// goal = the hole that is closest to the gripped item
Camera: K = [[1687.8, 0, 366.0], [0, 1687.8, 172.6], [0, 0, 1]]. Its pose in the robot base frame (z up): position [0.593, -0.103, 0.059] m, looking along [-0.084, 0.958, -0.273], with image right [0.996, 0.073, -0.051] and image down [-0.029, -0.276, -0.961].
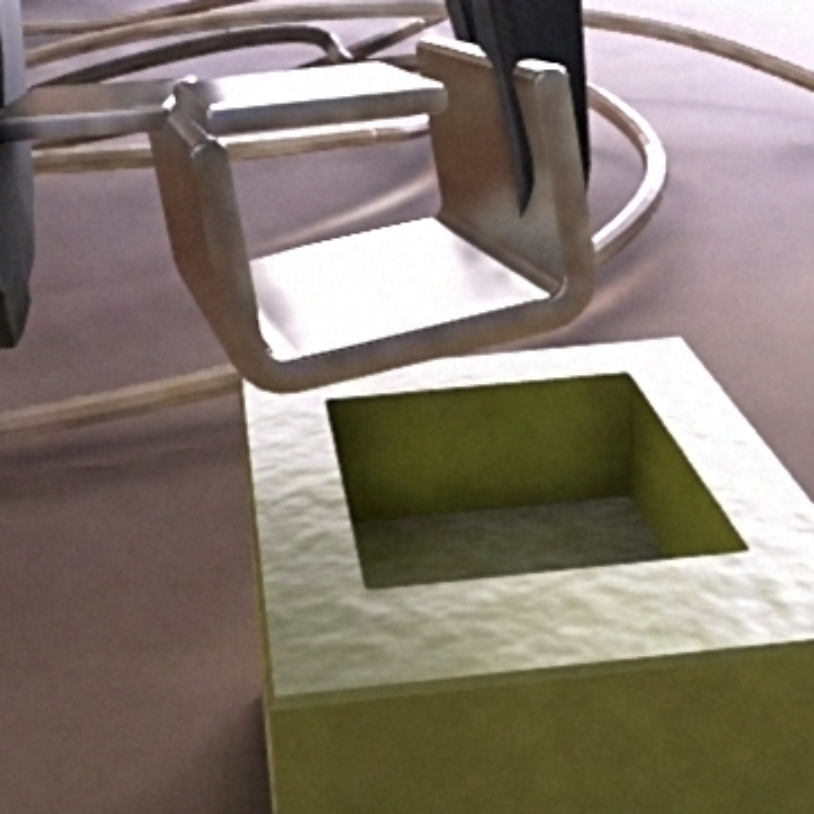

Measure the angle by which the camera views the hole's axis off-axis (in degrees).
64 degrees
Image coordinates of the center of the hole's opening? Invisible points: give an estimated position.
(514, 466)
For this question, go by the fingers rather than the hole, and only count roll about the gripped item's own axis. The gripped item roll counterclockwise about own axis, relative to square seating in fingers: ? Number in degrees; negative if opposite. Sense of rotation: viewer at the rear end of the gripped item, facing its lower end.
+9
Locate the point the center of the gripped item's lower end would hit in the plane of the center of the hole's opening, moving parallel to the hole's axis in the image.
(382, 467)
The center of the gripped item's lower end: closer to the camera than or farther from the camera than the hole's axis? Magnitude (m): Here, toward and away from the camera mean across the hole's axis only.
Farther, 0.0006 m
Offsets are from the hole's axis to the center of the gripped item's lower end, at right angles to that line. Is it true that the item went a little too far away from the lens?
Yes
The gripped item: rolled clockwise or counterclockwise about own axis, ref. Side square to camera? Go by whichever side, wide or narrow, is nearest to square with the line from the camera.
Counterclockwise
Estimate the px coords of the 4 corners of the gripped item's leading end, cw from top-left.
(192, 301), (464, 239), (595, 322), (253, 406)
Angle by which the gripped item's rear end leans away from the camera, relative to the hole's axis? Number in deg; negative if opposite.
+5
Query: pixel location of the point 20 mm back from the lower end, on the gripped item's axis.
(326, 54)
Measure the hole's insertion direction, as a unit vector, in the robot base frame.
[0.00, 0.00, -1.00]
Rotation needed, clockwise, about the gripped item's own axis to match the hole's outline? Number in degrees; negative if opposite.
+8
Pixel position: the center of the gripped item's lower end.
(373, 311)
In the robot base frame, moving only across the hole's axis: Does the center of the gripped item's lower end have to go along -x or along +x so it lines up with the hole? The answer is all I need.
+x
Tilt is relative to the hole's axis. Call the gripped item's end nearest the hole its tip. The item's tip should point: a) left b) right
a
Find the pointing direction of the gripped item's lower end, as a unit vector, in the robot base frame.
[0.13, -0.08, -0.99]
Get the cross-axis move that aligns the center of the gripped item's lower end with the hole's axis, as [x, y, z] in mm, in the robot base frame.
[10.3, -0.2, 0.0]
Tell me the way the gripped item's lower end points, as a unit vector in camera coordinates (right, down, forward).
[0.18, 0.97, 0.18]
